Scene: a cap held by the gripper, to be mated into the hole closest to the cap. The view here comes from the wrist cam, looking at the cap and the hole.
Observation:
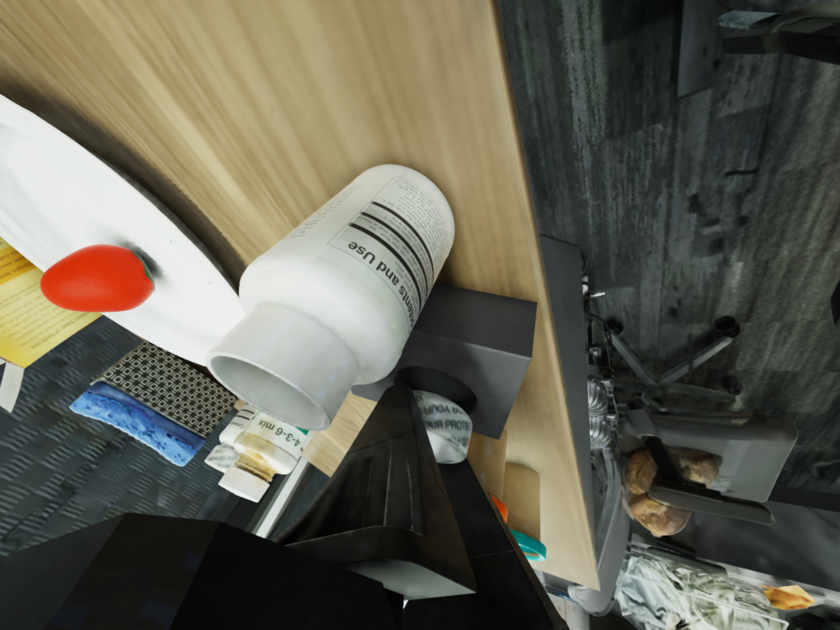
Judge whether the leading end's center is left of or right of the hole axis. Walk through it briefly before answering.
Leading end at (430, 411), hole at (434, 393)
Gap along the axis ≈ 10.3 mm
Pushed straight in, it lands at (437, 392)
Its miss has a component of 2.5 px right
Scale that way ≈ 2.06 px/mm
Offset = 2.5 / 2.06 = 1.2 mm
Answer: right
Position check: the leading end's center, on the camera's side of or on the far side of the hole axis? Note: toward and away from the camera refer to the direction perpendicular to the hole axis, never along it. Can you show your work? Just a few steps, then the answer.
Leading end at (430, 411), hole at (434, 393)
Gap along the axis ≈ 10.3 mm
Pushed straight in, it lands at (437, 392)
Its miss has a component of 2.5 px towards the camera
Scale that way ≈ 0.98 px/mm
Offset = 2.5 / 0.98 = 2.6 mm
Answer: camera's side
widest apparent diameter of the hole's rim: 89 px
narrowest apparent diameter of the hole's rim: 42 px
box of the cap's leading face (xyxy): [392, 387, 471, 431]
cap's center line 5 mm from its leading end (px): (427, 421)
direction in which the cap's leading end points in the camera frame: [0.29, -0.70, 0.65]
